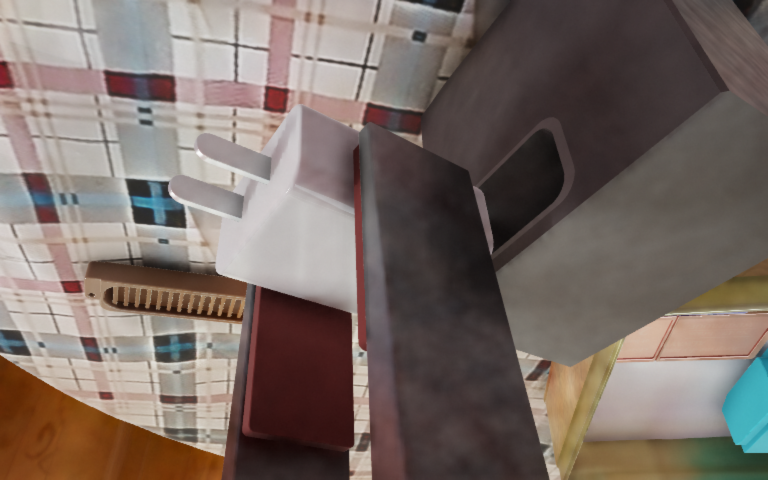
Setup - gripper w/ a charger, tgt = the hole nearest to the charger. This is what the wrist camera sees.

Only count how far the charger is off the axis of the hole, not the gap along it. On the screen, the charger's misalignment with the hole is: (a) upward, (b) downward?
(b) downward
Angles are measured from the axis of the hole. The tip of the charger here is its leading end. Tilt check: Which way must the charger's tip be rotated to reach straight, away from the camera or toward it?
The tip must be rotated 6° toward the camera.
